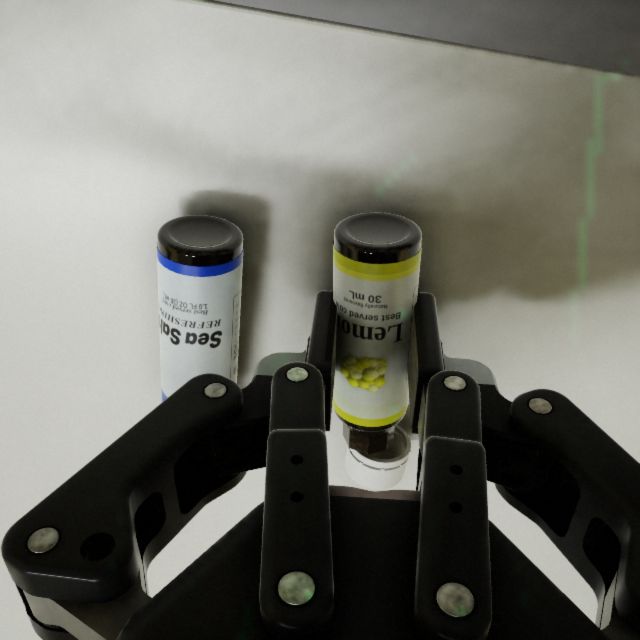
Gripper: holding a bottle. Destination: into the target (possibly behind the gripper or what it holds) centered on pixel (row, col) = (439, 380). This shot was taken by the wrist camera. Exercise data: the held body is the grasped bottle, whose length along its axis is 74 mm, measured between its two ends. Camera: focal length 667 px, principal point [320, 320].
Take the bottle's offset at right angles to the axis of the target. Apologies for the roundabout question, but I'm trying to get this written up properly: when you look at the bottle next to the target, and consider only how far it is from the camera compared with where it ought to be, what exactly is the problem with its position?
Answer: It's too close to the camera
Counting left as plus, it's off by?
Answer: 4.1 mm
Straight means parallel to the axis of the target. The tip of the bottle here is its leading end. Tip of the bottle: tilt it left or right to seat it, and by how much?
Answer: Left by 7°
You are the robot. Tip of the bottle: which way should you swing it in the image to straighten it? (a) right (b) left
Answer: b
